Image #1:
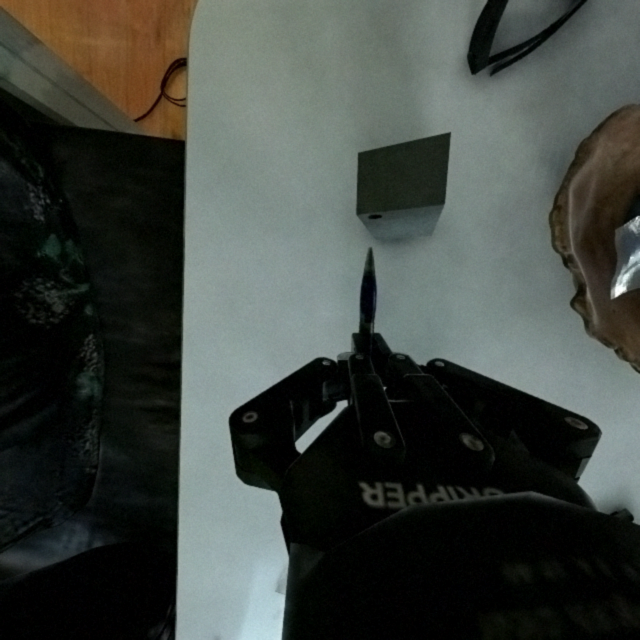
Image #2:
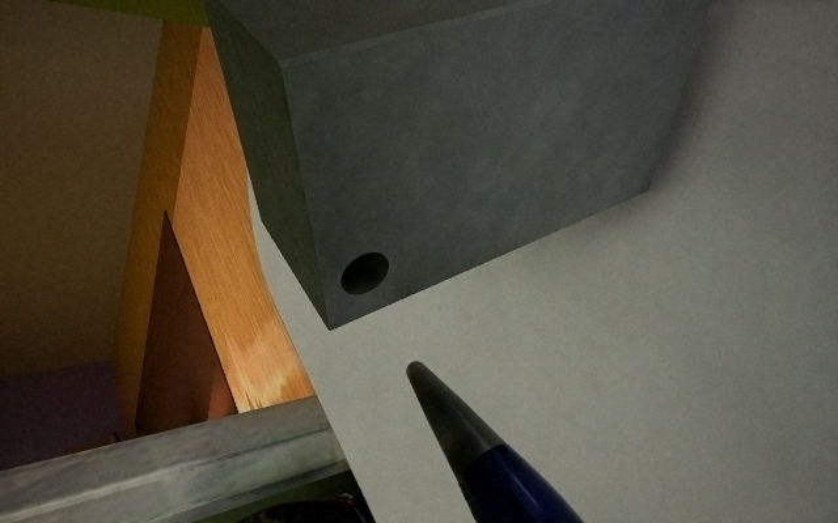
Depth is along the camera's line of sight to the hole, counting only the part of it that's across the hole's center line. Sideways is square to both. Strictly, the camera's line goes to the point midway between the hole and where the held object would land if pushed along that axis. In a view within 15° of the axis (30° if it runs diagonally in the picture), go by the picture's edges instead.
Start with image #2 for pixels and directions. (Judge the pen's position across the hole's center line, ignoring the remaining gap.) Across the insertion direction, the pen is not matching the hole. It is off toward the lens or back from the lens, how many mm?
Back from the lens, 1 mm.
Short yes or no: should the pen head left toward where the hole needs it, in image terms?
No
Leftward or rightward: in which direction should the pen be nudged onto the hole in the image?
Rightward
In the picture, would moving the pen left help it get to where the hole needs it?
No
